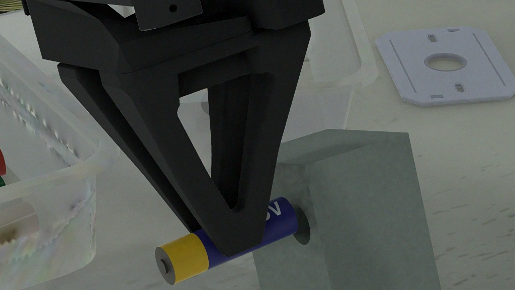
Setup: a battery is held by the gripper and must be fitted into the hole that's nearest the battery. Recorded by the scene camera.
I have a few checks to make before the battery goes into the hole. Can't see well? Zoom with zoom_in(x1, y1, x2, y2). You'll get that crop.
zoom_in(130, 60, 360, 290)
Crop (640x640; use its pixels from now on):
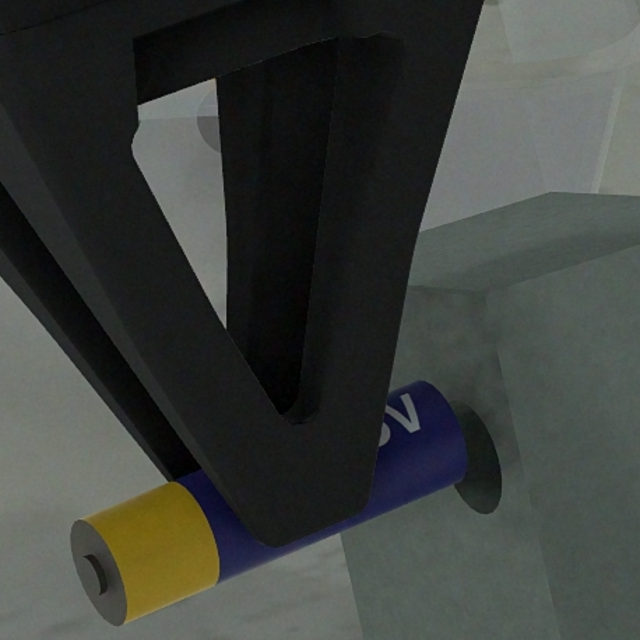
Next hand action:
Tilt the battery's tail end 4° toward the top of the picture, pivoting on its leading end. Move the battery 4 mm toward the bottom of the picture and 2 mm to the far side. Then slide it straight in.
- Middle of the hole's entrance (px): [470, 457]
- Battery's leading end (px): [438, 430]
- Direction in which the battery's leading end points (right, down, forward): [0.84, -0.33, 0.42]
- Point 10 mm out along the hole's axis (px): [401, 480]
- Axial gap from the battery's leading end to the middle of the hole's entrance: 4 mm
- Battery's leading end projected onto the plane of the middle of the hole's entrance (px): [466, 421]
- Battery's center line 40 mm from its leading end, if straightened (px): [153, 525]
